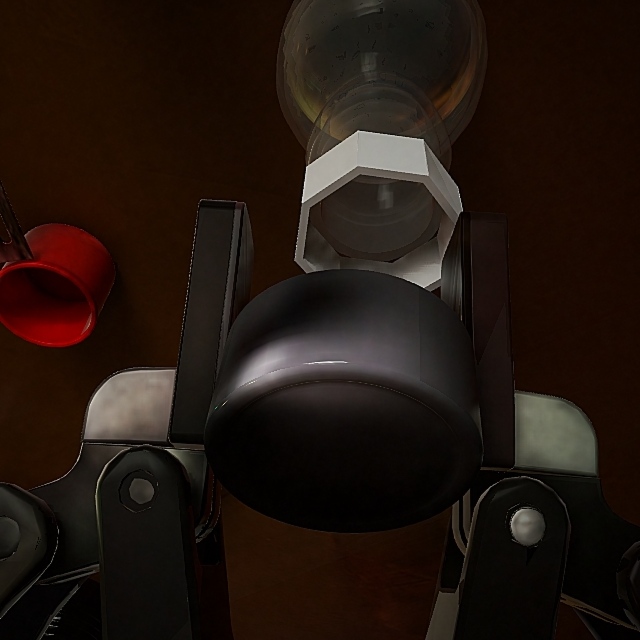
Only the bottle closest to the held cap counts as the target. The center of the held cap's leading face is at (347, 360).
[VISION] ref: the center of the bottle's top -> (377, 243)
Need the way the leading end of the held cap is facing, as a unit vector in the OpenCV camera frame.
[0.08, -0.70, 0.71]
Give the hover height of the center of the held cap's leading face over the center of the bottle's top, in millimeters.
31.2 mm
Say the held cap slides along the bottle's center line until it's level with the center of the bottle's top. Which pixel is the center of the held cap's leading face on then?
(350, 242)
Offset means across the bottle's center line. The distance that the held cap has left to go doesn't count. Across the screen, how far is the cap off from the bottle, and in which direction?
4.7 mm to the left
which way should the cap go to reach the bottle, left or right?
right
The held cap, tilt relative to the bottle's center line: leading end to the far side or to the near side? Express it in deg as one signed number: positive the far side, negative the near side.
-6
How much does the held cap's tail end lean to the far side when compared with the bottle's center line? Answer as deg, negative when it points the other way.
6
